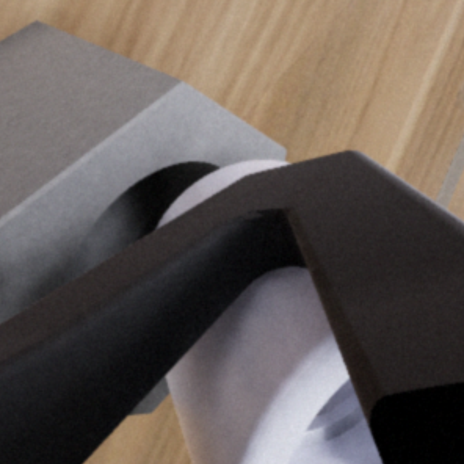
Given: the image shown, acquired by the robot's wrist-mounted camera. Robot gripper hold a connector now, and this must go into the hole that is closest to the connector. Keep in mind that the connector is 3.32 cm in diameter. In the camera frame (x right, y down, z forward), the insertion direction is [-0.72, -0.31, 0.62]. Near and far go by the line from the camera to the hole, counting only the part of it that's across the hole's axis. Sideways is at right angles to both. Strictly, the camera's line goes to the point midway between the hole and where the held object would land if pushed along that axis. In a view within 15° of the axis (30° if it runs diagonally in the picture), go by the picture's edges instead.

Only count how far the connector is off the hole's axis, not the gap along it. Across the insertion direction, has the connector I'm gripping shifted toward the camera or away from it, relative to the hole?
It has shifted away from the camera.
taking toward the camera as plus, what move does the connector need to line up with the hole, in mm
+3 mm
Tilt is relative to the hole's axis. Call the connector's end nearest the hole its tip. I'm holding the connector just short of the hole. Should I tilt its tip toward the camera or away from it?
Toward the camera.
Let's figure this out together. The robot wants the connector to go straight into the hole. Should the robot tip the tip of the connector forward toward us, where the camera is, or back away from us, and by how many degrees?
Forward toward us, 27.6 degrees.
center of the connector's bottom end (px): (252, 264)
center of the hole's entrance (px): (166, 267)
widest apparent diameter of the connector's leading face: 224 px
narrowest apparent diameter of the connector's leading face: 192 px
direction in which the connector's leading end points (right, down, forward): [-0.34, -0.17, 0.93]
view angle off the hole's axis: 50.8 degrees
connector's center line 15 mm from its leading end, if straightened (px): (331, 318)
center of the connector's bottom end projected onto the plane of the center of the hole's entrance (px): (204, 233)
